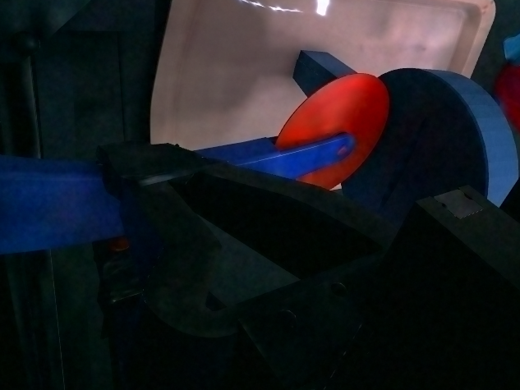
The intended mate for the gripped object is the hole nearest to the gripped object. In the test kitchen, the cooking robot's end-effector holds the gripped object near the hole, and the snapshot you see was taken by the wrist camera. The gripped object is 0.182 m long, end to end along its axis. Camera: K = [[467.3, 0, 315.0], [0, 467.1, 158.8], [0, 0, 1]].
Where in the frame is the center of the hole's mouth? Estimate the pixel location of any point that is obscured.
(399, 169)
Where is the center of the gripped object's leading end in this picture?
(381, 132)
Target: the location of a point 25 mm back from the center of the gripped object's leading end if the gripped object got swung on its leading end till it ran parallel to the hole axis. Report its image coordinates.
(336, 134)
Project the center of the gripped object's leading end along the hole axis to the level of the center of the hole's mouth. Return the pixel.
(386, 132)
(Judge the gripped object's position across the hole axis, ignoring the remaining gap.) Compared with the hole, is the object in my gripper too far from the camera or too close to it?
It's too far from the camera.
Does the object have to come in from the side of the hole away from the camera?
Yes
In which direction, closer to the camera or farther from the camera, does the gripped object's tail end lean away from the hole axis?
closer
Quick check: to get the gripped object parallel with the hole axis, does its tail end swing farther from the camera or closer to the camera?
farther
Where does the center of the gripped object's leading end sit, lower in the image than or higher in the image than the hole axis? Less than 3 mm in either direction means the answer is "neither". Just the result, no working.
higher
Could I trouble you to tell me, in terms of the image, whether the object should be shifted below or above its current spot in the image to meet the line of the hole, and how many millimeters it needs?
Below, 16.8 mm
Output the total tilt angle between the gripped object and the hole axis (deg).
7
